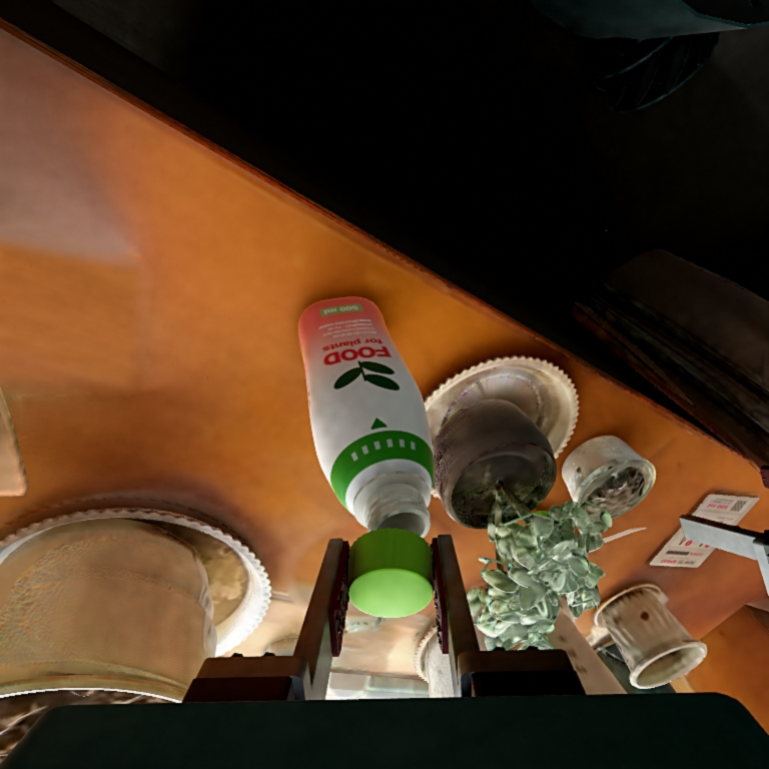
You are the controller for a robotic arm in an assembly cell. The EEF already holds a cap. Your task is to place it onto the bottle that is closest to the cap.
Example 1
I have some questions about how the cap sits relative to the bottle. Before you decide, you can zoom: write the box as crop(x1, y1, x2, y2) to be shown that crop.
crop(300, 480, 450, 630)
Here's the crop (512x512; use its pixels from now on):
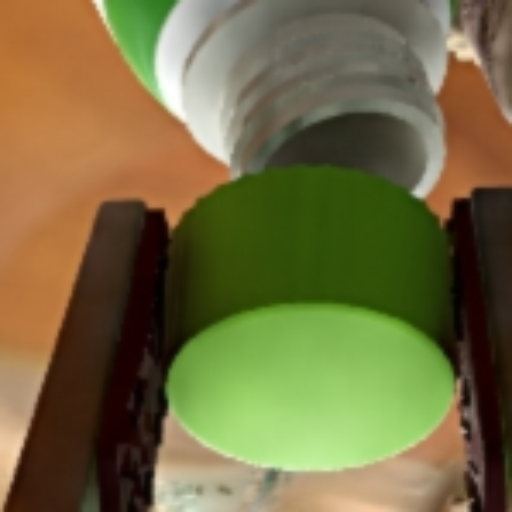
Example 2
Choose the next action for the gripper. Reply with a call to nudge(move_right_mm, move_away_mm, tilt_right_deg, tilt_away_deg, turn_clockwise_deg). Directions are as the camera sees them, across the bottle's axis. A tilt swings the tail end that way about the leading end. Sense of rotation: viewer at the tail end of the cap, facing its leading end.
nudge(6.6, 2.9, 12, 2, 0)
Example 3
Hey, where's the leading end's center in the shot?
[308, 258]
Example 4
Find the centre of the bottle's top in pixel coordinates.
[344, 172]
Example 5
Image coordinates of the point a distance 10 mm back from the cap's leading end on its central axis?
[310, 338]
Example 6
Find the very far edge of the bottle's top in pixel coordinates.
[362, 236]
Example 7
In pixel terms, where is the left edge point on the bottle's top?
[243, 203]
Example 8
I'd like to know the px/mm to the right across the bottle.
8.5
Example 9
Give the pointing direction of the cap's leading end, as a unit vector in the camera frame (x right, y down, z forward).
[0.00, -0.55, 0.83]
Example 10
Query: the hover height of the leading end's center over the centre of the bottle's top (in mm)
11.9 mm
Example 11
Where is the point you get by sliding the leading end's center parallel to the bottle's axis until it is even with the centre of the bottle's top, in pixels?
[286, 173]
